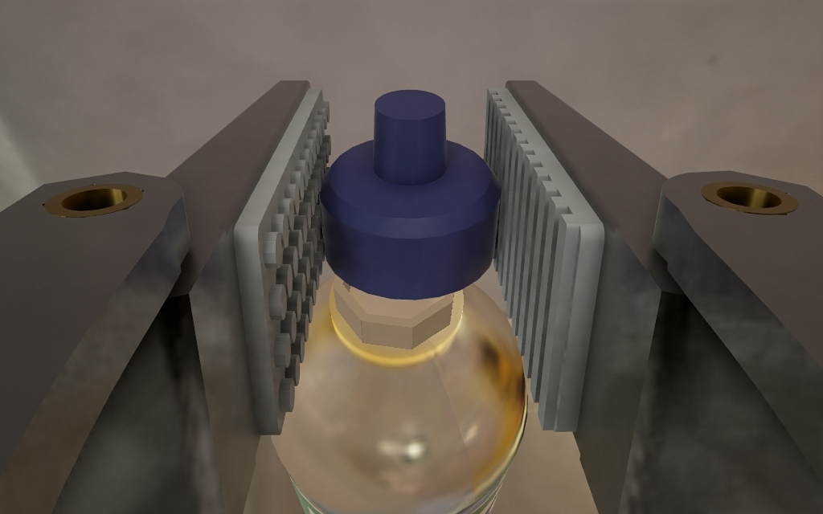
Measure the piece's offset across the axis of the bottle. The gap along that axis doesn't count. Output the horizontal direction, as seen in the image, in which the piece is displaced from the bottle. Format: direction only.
right
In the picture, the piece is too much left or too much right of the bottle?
Too much right
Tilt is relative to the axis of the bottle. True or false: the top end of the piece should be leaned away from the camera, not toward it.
False
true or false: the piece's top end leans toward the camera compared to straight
false
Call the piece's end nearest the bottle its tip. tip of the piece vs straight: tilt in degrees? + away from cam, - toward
-16°
